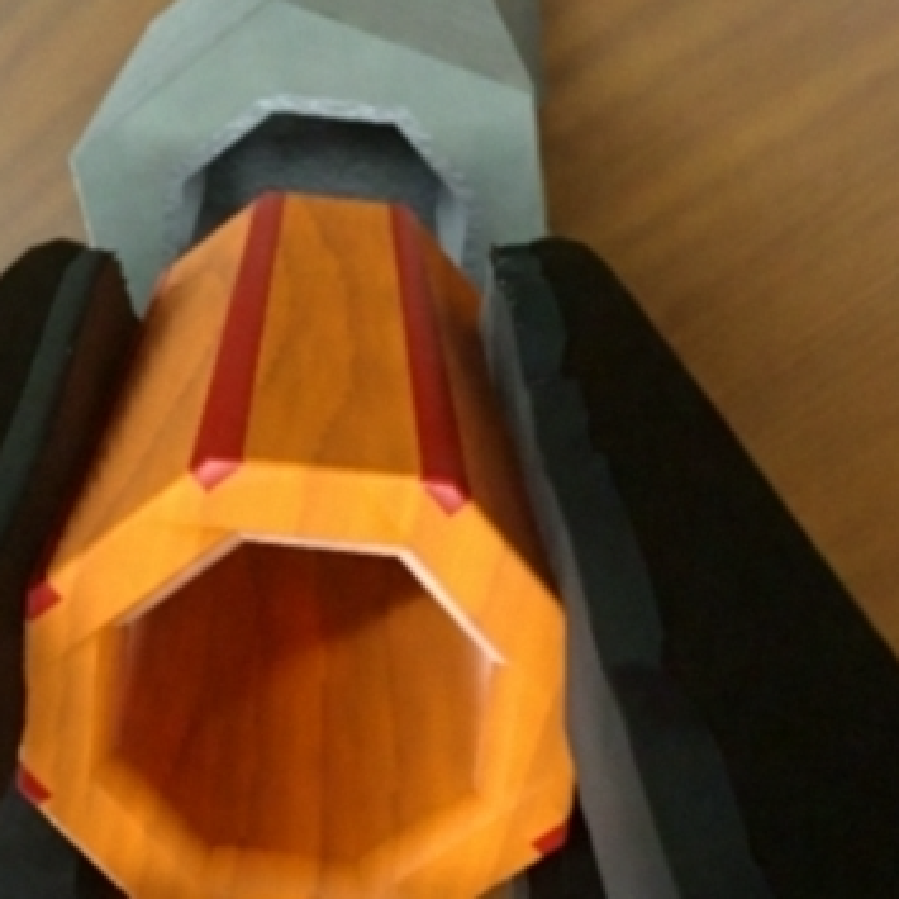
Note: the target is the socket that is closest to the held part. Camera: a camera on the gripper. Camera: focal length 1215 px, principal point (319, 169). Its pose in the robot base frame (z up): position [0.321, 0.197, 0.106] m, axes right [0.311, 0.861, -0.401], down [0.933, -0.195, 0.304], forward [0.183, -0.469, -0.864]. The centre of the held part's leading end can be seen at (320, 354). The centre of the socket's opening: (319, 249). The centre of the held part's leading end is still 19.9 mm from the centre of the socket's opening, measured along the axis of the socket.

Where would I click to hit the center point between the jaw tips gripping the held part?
(312, 325)
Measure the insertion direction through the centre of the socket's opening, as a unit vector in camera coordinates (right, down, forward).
[0.02, -0.36, 0.93]
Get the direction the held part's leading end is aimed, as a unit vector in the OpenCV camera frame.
[0.02, -0.26, 0.97]
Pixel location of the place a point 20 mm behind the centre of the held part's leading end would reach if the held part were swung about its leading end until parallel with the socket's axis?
(310, 561)
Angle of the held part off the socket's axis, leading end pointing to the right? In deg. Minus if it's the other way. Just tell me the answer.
0
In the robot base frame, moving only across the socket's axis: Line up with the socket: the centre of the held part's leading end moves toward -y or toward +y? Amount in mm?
1 mm -y
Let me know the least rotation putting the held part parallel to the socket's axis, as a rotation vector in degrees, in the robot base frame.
[2, 6, -2]
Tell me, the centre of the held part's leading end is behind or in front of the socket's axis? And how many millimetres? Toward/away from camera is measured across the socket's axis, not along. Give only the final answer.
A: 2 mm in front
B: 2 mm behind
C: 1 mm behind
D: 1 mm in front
A
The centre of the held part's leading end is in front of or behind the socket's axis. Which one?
in front
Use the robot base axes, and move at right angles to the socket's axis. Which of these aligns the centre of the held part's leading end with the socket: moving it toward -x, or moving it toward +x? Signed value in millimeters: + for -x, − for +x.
-2
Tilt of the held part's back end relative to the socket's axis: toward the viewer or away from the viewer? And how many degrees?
6 degrees toward
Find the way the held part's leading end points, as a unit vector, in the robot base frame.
[-0.06, -0.39, -0.92]
